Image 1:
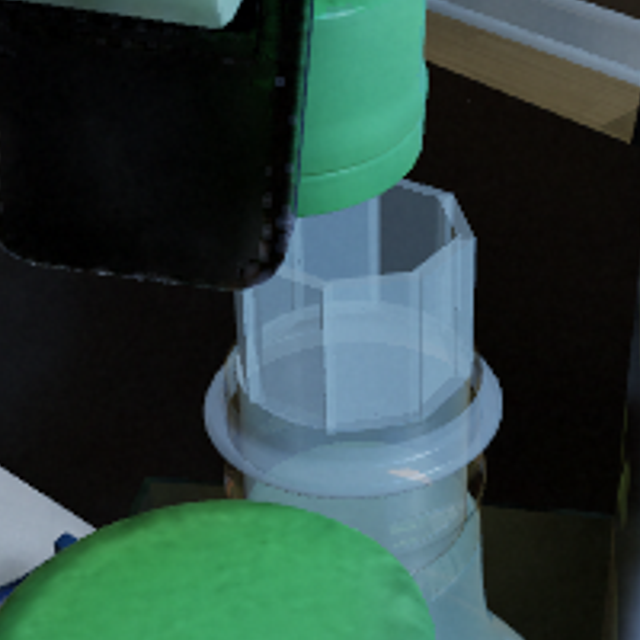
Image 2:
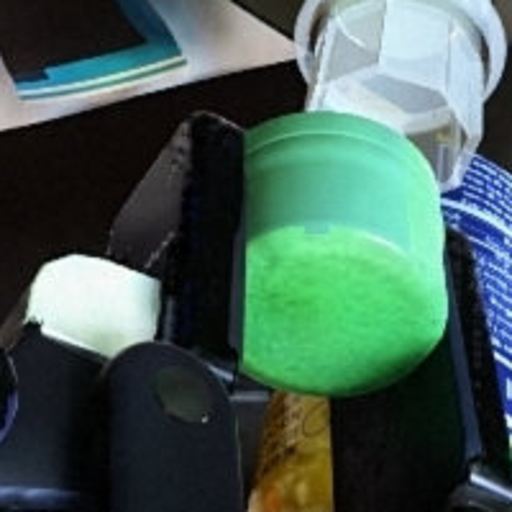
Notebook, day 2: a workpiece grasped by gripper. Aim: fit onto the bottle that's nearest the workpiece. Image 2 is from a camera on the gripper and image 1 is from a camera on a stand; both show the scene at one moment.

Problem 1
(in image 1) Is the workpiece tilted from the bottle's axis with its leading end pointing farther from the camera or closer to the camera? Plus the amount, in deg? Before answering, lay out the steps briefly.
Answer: If it were straight, the workpiece would be seen about 65° from end-on
It's seen about 58° from end-on
Its back end leans 65 - 58 = 7° closer to the camera, so its leading end points farther from the camera
So: Farther, 7°
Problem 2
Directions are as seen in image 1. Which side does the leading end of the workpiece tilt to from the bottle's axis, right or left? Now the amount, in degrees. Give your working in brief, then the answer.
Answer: Leading end at x=268, y=132
10 mm back along its center line: x=268, y=26
If it were straight, that would be at x=263, y=20
The difference has a component of 5.5 px right
At about 12.6 px/mm, that's 5.5 / 12.6 = 0.4 mm
Its back end leans asin(0.4 / 10) = 2° that way, so its leading end points left
So: Left, 2°
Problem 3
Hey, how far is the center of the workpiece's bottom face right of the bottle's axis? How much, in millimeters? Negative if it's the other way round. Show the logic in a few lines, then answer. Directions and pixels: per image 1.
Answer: Leading end at x=268, y=132, bottle at x=350, y=226
Gap along the axis ≈ 6.7 mm
Pushed straight on, it lands at x=271, y=203
Its miss has a component of 78.5 px left
Scale that way ≈ 11.89 px/mm
Offset = 78.5 / 11.89 = 6.6 mm
So: -6.6
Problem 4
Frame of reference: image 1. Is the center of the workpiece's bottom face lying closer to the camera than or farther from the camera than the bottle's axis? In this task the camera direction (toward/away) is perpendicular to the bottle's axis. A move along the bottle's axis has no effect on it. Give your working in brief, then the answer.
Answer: Image 1: leading end at x=268, y=132, bottle at x=350, y=226
Image 2: leading end at x=322, y=200, bottle at x=388, y=138
Let g be the gap along the axis, d the offset away from image 1's camera, and s the offset to the right in image 1
s ≈ -6.6 mm
In image 1 it looks 8.0 mm out along the axis: 0.88 g + 0.48 d + 0.01 s = 8.0
In image 2 it looks -6.5 mm across the axis (right is positive): -0.94 d + 0.34 s = -6.5
Solving: g = 6.7 mm, d = 4.5 mm
So: Farther
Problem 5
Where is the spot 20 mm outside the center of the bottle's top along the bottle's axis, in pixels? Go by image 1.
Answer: x=346, y=1
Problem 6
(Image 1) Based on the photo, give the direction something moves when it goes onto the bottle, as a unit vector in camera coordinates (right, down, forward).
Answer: [-0.03, 0.88, 0.48]
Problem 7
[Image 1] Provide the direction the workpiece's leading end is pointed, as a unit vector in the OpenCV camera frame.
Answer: [-0.09, 0.82, 0.57]
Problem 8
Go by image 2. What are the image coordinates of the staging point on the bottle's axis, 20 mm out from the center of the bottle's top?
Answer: x=374, y=264
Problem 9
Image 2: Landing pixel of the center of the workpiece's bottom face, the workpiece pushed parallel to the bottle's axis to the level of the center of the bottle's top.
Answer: x=329, y=161
